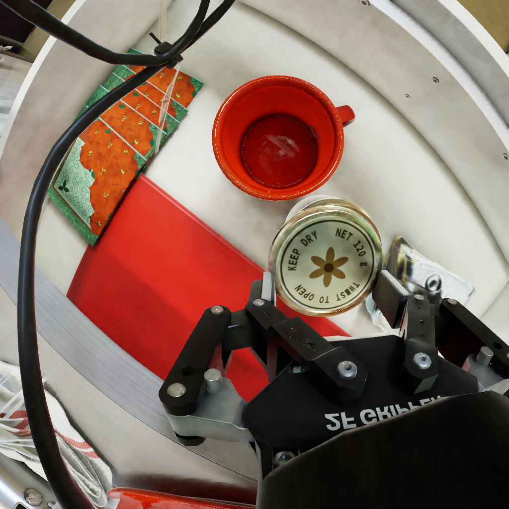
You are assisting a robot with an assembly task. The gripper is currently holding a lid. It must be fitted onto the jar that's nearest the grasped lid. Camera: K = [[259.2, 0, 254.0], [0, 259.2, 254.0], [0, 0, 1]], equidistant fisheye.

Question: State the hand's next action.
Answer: Tilt the lid's rear end 2° left and 5° up in the image, pivoting on its leading end. Move the lid 11 mm right and 2 mm up in the image. Then slide it straight on.
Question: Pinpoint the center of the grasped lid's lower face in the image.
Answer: (326, 262)
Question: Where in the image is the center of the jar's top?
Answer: (337, 253)
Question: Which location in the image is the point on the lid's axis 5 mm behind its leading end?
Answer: (327, 265)
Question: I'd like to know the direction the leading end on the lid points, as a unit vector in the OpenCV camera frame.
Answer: [0.06, -0.35, 0.94]
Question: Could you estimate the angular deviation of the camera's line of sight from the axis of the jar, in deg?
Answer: 19°
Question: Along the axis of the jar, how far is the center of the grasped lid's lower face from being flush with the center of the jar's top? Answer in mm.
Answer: 17 mm
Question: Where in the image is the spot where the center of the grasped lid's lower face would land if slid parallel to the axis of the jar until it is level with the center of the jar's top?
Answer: (322, 255)
